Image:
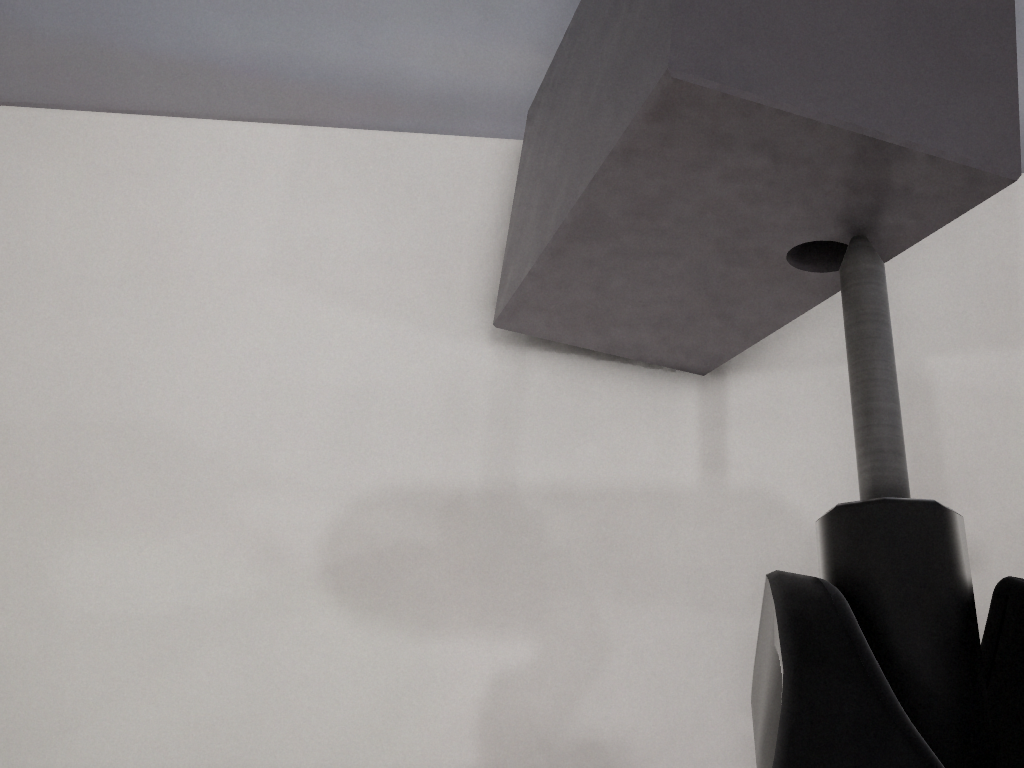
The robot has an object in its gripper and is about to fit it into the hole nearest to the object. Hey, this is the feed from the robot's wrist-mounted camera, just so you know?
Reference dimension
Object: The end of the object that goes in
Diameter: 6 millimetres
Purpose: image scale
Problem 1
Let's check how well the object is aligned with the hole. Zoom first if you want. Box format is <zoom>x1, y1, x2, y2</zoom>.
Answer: <zoom>654, 40, 1024, 410</zoom>
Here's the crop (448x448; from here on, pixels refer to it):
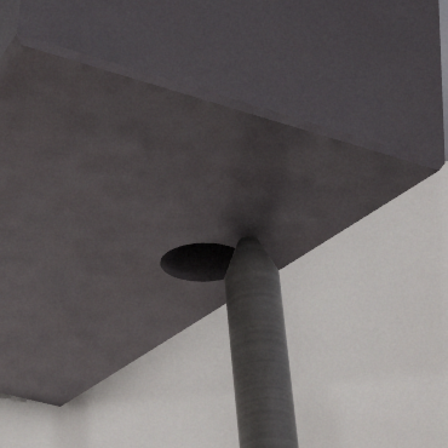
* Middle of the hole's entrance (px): [203, 262]
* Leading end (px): [247, 238]
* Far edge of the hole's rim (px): [203, 281]
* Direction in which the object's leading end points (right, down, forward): [0.05, -0.93, 0.37]
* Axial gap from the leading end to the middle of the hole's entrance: 0.4 mm
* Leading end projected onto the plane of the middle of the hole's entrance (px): [247, 235]
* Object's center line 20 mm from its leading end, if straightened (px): [243, 397]
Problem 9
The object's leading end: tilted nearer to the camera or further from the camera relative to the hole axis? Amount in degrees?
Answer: Further, 1°
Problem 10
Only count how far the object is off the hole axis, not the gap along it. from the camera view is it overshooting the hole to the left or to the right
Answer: to the right
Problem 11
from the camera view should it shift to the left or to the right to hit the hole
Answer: to the left
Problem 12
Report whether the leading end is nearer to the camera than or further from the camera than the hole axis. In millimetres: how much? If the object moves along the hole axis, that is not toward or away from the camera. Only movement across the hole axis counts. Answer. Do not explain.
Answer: Nearer, 6.7 mm
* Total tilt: 6°
